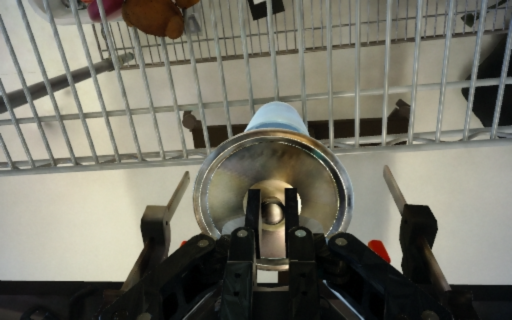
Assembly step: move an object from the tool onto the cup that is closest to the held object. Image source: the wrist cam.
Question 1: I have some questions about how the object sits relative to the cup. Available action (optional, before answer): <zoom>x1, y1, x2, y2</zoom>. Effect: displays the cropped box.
<zoom>100, 50, 360, 310</zoom>
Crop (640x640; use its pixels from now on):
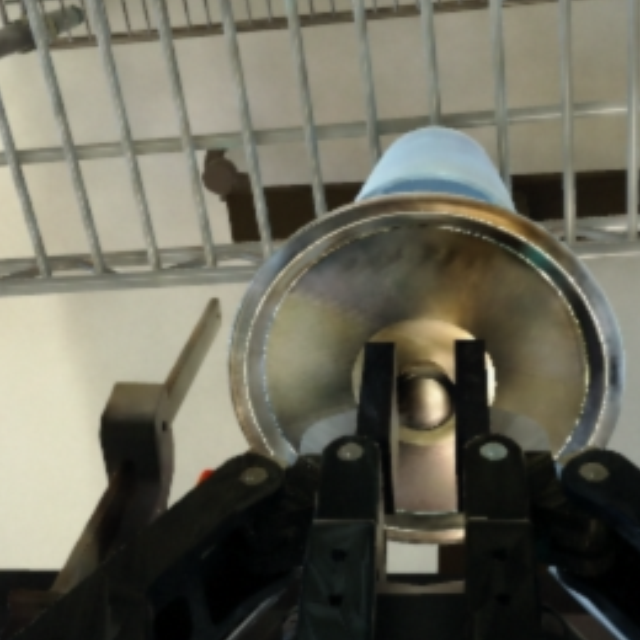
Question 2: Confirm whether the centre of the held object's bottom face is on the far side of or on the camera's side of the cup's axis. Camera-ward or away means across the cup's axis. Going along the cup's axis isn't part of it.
Far side
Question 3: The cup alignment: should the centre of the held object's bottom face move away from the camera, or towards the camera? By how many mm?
26.9 mm towards
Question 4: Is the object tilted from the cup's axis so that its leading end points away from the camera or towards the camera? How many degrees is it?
4.2° away
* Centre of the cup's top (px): (430,268)
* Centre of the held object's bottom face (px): (423,375)
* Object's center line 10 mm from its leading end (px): (422,395)
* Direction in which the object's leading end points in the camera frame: [0.06, -0.35, 0.93]
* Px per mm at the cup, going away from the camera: 3.7
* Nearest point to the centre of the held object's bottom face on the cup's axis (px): (429,280)
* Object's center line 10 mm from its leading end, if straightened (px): (422,397)
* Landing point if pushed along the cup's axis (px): (424,361)
